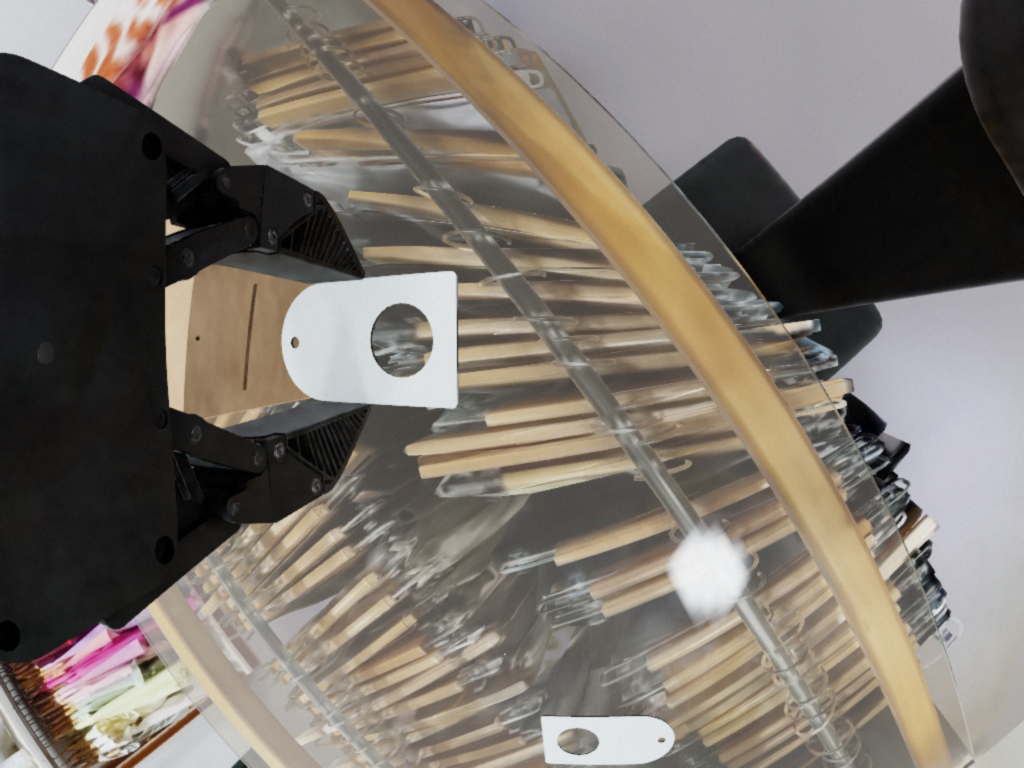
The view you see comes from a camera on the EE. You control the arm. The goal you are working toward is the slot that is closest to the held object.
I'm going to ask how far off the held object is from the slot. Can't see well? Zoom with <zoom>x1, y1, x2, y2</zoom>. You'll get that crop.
<zoom>190, 150, 510, 470</zoom>
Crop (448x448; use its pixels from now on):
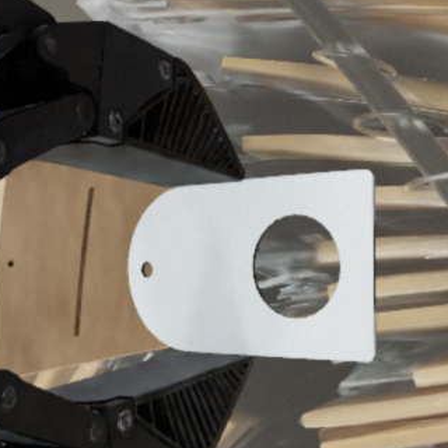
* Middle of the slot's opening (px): x=82, y=262
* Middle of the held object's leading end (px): x=129, y=270
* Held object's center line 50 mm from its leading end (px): x=252, y=267
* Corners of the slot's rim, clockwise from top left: x=89, y=186, x=94, y=187, x=79, y=335, x=74, y=336
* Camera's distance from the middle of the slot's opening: 24.3 cm
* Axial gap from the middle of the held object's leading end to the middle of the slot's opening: 21.7 mm
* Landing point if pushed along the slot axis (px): x=82, y=261

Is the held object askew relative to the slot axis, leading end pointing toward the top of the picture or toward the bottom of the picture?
Down

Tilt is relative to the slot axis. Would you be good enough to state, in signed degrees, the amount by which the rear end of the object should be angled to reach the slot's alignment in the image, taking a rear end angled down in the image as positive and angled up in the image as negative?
+8°

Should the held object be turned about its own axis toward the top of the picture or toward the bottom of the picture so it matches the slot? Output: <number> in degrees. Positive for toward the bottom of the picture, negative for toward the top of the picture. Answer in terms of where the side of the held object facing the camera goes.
-1

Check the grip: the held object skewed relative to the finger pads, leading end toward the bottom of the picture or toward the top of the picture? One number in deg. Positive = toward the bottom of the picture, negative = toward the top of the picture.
-1

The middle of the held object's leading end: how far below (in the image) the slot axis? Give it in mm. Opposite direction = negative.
-0.2

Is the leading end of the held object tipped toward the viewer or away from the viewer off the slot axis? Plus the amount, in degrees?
Away, 8°

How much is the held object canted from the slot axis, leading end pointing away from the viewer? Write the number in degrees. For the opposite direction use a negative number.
8
